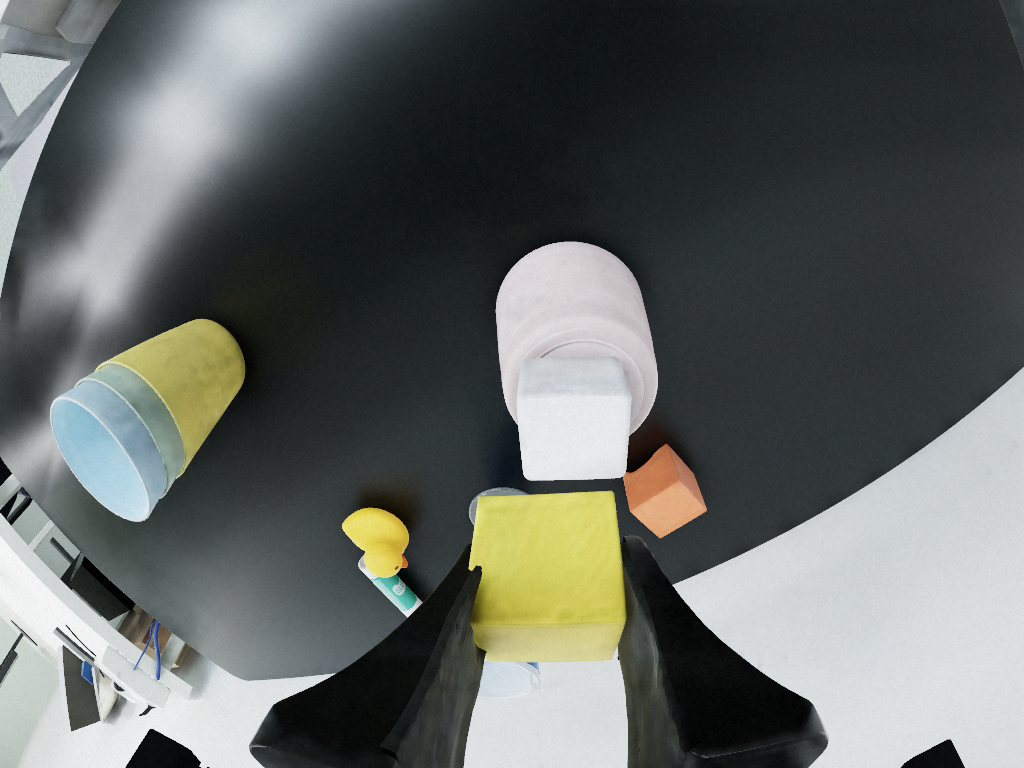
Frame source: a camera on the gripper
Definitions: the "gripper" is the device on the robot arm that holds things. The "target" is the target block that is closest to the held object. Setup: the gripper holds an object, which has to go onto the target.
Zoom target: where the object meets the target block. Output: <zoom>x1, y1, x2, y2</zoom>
<zoom>340, 320, 780, 760</zoom>
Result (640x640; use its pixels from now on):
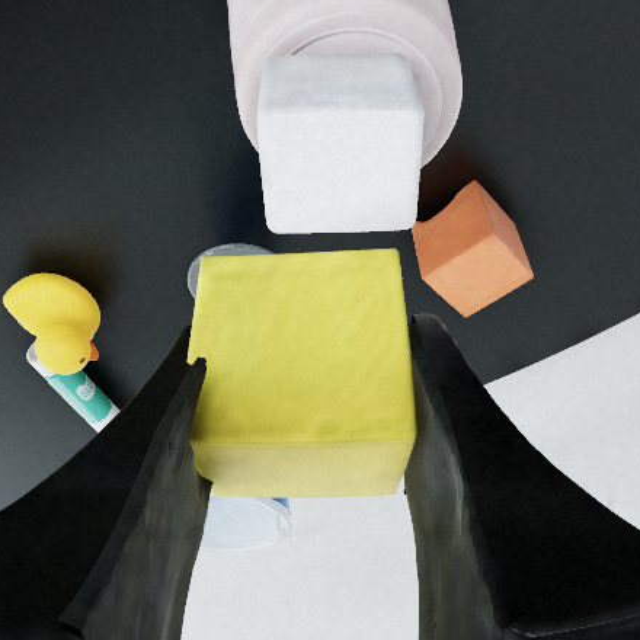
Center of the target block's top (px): [341, 178]
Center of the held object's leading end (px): [303, 303]
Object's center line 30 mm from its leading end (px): [301, 452]
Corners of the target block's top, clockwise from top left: [257, 116], [424, 110], [414, 232], [267, 237]
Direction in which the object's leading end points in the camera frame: [0.06, -0.65, 0.76]
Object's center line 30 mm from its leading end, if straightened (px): [302, 437]
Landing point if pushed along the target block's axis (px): [303, 222]
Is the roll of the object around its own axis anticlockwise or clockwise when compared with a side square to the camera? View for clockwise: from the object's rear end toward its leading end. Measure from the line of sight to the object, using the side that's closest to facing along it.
Anticlockwise
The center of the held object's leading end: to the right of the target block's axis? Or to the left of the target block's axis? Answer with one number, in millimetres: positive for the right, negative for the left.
-8.5
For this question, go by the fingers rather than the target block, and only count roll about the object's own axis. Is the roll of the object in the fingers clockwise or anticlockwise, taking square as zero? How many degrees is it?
Anticlockwise, 1°
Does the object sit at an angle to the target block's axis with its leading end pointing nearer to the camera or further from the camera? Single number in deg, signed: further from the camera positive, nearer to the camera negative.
-11
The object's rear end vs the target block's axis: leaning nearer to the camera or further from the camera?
Further
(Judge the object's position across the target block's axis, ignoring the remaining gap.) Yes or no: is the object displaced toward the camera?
No
